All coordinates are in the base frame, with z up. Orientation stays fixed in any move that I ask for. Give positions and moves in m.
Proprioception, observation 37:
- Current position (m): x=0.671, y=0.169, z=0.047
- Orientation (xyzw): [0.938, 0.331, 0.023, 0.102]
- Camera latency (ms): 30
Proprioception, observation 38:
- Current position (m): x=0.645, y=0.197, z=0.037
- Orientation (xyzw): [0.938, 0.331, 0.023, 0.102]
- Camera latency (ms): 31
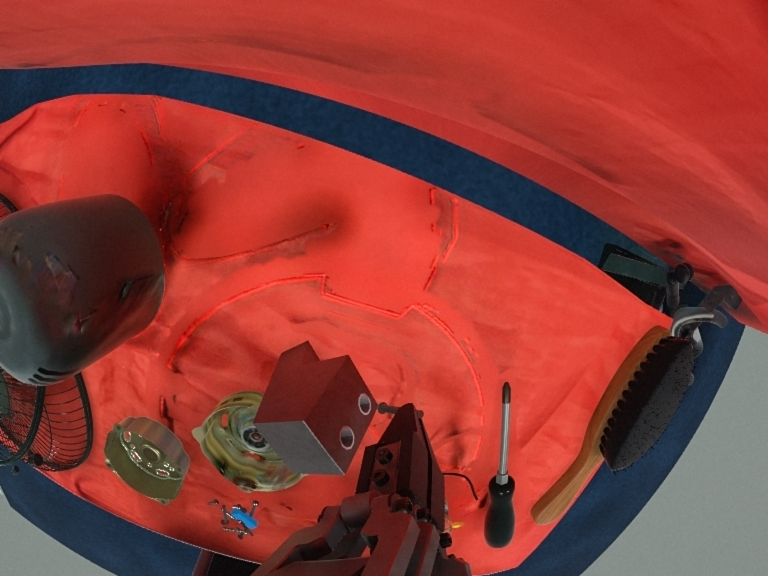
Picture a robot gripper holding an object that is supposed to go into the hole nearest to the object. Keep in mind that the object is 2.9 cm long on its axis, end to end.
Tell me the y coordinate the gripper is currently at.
0.197
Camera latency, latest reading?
31 ms
